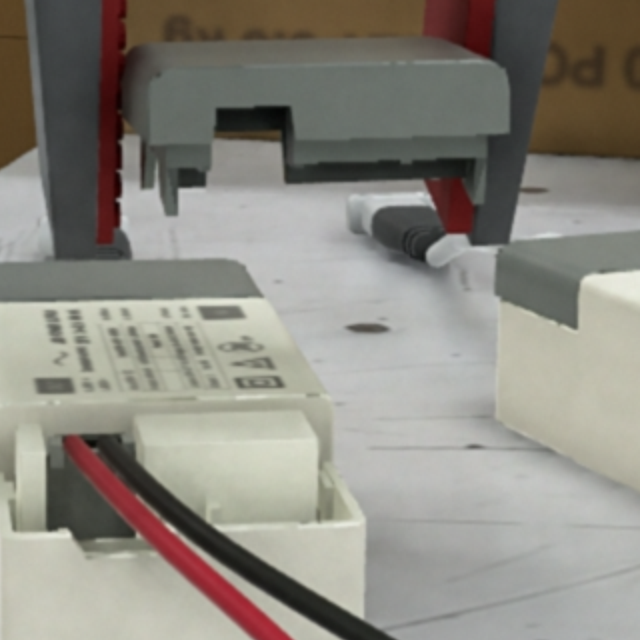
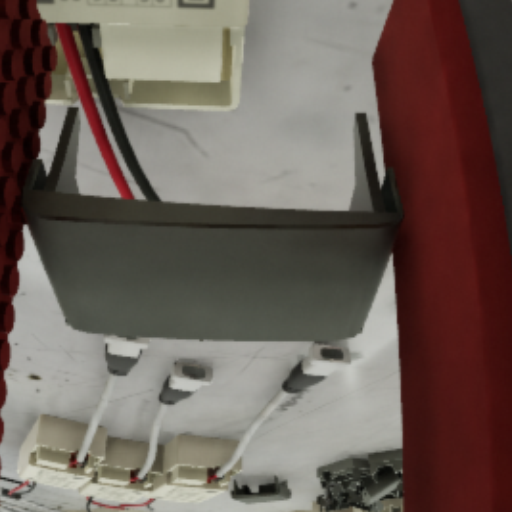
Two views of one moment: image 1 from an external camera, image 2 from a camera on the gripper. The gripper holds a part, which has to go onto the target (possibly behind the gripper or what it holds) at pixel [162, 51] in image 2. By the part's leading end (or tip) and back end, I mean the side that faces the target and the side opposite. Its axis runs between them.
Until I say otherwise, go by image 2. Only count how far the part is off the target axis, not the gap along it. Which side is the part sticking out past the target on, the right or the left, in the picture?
right
